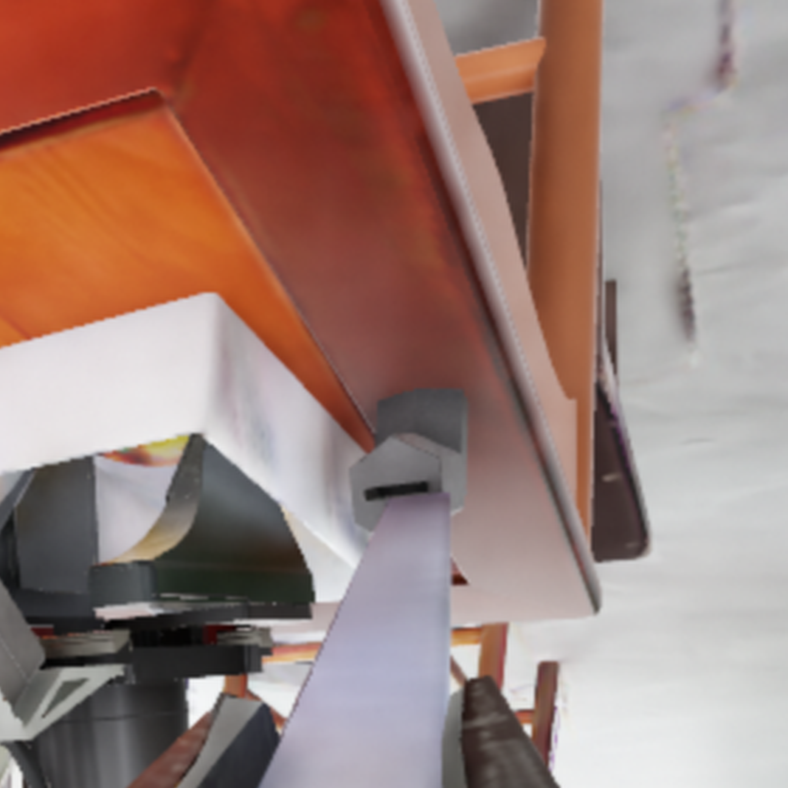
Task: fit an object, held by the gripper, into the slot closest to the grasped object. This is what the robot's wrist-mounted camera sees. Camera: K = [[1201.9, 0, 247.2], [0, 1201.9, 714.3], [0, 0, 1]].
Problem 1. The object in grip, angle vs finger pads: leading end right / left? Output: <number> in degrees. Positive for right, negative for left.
0

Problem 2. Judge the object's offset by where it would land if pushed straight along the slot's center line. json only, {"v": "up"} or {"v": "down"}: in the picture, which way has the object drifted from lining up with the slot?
{"v": "down"}

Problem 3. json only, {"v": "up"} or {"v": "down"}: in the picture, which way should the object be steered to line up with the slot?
{"v": "up"}

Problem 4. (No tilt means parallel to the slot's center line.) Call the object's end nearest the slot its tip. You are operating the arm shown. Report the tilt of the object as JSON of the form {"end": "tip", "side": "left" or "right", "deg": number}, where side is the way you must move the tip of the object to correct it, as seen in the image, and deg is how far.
{"end": "tip", "side": "right", "deg": 12}

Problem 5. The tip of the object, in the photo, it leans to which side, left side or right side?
left

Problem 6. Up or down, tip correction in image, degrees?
Down 2°
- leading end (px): (419, 500)
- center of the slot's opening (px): (396, 491)
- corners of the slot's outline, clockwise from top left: (363, 488), (427, 481), (429, 494), (364, 501)
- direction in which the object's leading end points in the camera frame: [0.16, -0.28, 0.95]
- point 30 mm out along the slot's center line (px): (370, 498)
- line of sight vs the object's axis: 6°

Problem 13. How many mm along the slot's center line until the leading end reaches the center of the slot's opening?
Hard to tell from this far: roughly 0 to 31 mm. A closer look would settle it.
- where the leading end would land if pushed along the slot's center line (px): (420, 499)
